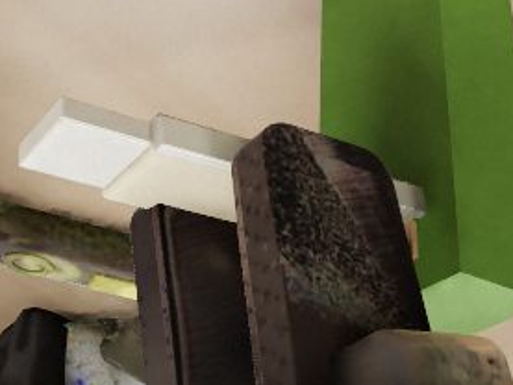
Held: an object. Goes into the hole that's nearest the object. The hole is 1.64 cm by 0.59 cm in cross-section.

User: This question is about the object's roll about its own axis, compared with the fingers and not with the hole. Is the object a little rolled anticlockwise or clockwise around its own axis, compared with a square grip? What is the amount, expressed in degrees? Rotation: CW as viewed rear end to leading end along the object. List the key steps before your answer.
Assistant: Across its leading end, its midline runs from (386, 207) to (393, 237)
Square in the fingers, that would run from (386, 207) to (392, 237)
So it's rolled about 1° anticlockwise
Answer: Anticlockwise, 1°
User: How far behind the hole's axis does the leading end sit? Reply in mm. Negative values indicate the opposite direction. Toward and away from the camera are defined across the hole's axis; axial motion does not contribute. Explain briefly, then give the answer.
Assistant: Leading end at (389, 222), hole at (373, 258)
Gap along the axis ≈ 0.3 mm
Pushed straight in, it lands at (391, 222)
Its miss has a component of 3.5 px toward the viewer
Scale that way ≈ 4.08 px/mm
Offset = 3.5 / 4.08 = 0.9 mm
Answer: -0.9
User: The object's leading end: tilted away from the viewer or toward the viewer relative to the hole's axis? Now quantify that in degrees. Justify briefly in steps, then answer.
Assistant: If it were straight, the object would be seen about 53° from end-on
It's seen about 48° from end-on
Its rear end leans 53 - 48 = 5° toward the viewer, so its leading end points away from the viewer
Answer: Away, 5°
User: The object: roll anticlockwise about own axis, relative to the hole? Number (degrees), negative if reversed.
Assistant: 6
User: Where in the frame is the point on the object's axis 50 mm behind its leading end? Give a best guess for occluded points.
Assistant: (81, 145)
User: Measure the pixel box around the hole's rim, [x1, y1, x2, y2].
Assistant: [338, 224, 412, 287]
